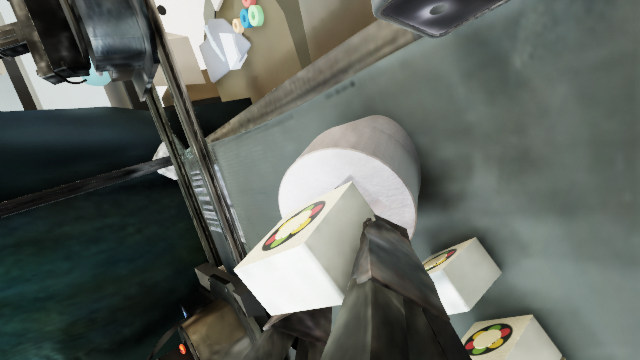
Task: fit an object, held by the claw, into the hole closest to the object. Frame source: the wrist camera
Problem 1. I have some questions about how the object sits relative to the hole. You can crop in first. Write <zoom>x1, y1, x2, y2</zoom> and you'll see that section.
<zoom>190, 0, 520, 330</zoom>
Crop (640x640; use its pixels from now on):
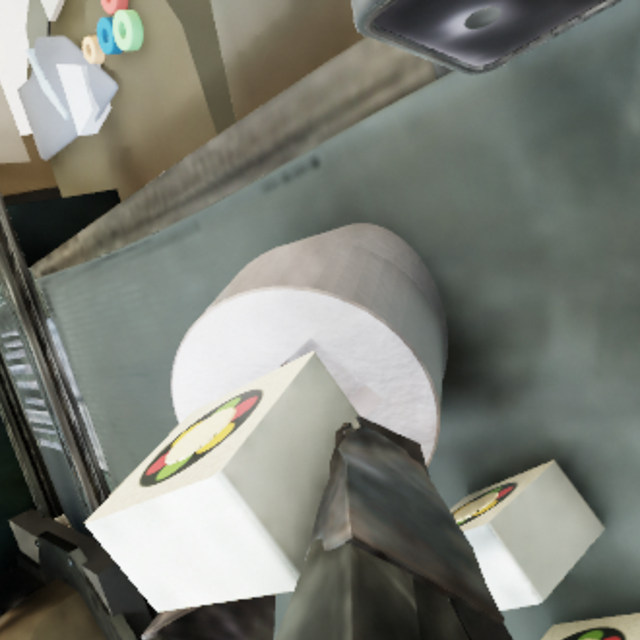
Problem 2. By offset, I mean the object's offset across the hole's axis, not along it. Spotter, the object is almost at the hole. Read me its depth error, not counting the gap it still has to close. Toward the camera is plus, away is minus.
+20.5 mm
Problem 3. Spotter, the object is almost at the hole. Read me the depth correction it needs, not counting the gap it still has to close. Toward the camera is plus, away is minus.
-20.5 mm
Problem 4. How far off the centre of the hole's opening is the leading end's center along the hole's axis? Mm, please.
33.4 mm
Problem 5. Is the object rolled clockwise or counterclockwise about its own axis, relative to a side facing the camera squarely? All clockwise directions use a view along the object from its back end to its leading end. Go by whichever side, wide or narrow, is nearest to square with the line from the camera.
clockwise
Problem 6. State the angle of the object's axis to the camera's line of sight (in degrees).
45 degrees
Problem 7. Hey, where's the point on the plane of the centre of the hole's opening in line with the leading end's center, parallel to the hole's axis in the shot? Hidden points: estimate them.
(311, 350)
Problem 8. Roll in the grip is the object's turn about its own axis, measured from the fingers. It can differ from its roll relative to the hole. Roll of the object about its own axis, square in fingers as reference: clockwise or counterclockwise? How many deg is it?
clockwise, 11 degrees
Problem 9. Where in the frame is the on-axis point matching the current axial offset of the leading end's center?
(263, 495)
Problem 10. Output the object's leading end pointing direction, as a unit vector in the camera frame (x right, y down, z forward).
[0.46, -0.47, 0.75]
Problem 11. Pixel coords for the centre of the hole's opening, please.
(296, 414)
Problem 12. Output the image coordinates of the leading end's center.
(277, 423)
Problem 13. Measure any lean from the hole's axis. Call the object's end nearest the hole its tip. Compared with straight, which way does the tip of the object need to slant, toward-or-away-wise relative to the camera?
Away from the camera
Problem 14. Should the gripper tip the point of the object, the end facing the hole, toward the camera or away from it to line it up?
Away from it
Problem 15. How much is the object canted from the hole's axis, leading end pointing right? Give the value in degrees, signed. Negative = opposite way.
+9
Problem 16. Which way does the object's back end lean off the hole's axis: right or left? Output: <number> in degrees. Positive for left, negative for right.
+9
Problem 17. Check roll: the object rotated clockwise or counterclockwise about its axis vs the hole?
clockwise
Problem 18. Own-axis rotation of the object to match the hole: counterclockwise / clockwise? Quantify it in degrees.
counterclockwise, 13 degrees
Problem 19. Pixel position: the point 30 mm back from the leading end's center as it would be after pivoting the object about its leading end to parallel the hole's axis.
(232, 524)
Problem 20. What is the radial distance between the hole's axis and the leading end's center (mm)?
20.7 mm
